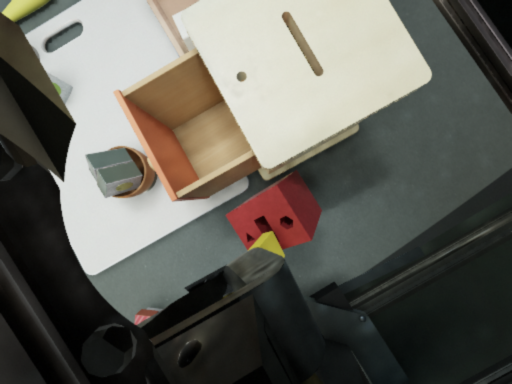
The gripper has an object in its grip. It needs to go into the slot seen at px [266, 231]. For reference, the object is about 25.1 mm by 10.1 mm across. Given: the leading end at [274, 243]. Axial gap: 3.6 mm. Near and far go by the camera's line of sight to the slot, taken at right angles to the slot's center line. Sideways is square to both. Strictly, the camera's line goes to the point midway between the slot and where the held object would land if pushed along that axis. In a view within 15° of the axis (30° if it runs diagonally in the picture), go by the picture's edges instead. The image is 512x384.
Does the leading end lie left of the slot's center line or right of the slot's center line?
right
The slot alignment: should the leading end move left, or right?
left
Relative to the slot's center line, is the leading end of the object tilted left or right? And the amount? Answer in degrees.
1° right
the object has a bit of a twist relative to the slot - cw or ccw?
cw
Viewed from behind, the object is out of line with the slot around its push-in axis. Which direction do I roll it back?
Counterclockwise
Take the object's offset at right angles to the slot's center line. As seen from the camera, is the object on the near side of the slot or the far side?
far
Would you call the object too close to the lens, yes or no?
No
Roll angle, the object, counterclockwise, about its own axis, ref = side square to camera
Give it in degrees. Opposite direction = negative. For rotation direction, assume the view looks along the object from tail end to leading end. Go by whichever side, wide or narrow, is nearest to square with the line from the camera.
-34
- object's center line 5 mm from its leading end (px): [272, 247]
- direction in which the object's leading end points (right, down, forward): [0.48, -0.30, 0.82]
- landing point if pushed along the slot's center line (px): [275, 241]
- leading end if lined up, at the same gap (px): [264, 233]
